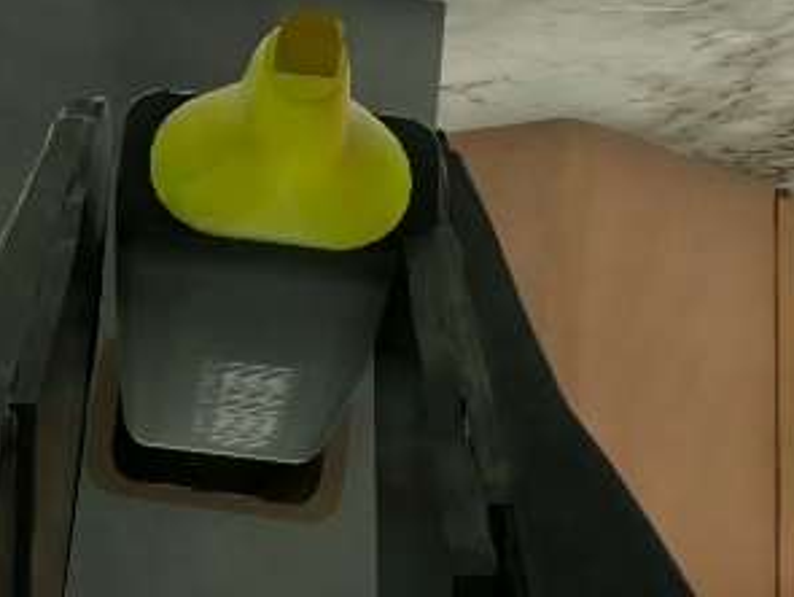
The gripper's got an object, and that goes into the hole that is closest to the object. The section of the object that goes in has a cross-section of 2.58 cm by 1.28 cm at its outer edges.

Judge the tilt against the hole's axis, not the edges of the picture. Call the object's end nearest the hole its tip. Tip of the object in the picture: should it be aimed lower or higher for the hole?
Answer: higher
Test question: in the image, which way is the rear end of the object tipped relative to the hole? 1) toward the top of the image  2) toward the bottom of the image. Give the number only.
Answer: 1
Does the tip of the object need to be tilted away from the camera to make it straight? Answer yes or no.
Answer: no
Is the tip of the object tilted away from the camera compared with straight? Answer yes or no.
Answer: yes
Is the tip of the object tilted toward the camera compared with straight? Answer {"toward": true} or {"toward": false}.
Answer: {"toward": false}
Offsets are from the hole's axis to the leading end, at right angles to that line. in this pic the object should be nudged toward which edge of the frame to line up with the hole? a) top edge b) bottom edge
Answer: b
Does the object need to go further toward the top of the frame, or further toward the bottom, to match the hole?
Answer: Further toward the bottom
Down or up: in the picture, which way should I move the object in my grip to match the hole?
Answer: down
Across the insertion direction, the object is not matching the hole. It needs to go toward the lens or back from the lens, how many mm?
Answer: Back from the lens, 3.9 mm.
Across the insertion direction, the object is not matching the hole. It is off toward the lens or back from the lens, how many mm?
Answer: Toward the lens, 3.9 mm.
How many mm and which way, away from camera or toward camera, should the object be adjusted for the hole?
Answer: 3.9 mm away from the camera.
